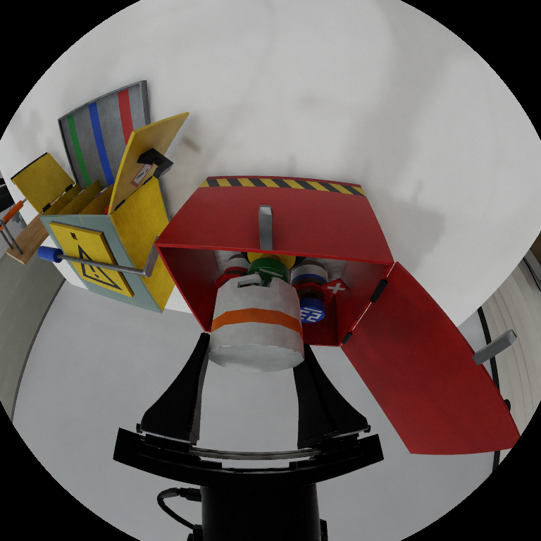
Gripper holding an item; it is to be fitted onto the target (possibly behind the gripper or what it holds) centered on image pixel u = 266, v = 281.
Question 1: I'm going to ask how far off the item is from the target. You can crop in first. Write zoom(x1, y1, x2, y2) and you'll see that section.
zoom(180, 230, 310, 360)
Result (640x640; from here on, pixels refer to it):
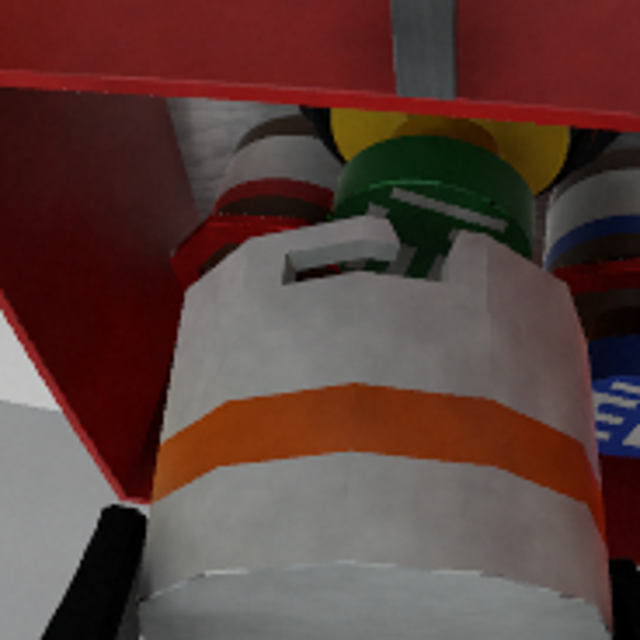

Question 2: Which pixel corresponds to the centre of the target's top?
(427, 252)

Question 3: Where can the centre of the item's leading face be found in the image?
(381, 347)

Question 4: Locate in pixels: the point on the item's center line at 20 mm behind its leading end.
(378, 461)

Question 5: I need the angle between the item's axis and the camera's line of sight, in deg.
57

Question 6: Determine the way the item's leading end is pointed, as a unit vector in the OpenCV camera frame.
[-0.01, -0.75, 0.66]

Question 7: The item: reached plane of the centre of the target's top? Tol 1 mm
No

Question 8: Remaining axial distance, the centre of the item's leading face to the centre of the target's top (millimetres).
13.9 mm

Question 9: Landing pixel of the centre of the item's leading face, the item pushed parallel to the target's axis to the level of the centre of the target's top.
(396, 277)

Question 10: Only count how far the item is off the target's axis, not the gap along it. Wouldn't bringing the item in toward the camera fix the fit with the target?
Yes

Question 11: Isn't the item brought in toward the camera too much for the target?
No

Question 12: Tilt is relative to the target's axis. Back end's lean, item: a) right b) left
a

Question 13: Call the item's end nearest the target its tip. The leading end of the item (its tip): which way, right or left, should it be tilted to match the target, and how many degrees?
Right, 8°

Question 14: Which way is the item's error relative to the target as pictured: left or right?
Left

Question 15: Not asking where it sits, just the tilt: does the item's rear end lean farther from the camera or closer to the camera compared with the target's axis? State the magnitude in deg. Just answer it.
1° closer

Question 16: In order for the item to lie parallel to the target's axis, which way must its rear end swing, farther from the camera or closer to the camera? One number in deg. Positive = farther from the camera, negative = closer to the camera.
1
